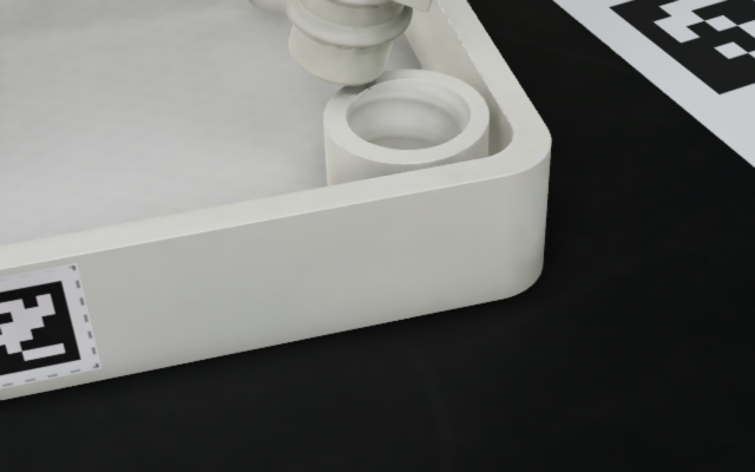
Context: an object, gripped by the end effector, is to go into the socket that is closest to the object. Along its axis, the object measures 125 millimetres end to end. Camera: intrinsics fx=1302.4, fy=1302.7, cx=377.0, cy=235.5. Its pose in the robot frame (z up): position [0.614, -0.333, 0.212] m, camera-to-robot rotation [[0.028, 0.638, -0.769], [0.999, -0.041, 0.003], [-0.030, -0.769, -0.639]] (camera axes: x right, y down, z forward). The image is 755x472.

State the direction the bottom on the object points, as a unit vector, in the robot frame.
[-0.06, -0.27, -0.96]
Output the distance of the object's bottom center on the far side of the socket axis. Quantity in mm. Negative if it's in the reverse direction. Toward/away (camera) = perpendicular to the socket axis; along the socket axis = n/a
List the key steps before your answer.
Bottom at (335, 57), socket at (408, 113)
Gap along the axis ≈ 4.8 mm
Pushed straight in, it lands at (337, 77)
Its miss has a component of 39.1 px to the far side
Scale that way ≈ 2.76 px/mm
Offset = 39.1 / 2.76 = 14.2 mm
=> 14.2
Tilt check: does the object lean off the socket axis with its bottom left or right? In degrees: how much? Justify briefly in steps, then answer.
Bottom at (335, 57)
10 mm back along its center line: (347, 16)
If it were straight, that would be at (333, 14)
The difference has a component of 13.9 px right
At about 5.05 px/mm, that's 13.9 / 5.05 = 2.8 mm
Its top leans asin(2.8 / 10) = 16° that way, so its bottom points left
=> left, 16 degrees
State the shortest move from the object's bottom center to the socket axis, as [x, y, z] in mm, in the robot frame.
[14.2, 14.0, 0.0]
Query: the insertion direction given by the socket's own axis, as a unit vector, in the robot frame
[0.00, 0.00, -1.00]
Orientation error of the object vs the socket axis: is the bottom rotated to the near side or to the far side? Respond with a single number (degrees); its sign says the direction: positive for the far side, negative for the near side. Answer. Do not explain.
4
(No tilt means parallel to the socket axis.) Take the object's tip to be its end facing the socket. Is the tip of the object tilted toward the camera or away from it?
away
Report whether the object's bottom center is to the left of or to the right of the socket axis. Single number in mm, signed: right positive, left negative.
-14.0
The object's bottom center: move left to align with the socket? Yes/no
no
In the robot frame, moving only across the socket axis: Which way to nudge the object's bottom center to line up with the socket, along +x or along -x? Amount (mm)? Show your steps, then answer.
Move right ≈ 14.0 mm, along [0.00, 1.00, 0.00]
Move to the far side ≈ -14.1 mm, along [-1.00, 0.00, 0.00]
x: 14.0 × 0.0 + -14.1 × -1.0 = 14.1 mm
=> +x, 14.1 mm
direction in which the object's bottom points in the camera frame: [-0.25, 0.71, 0.66]
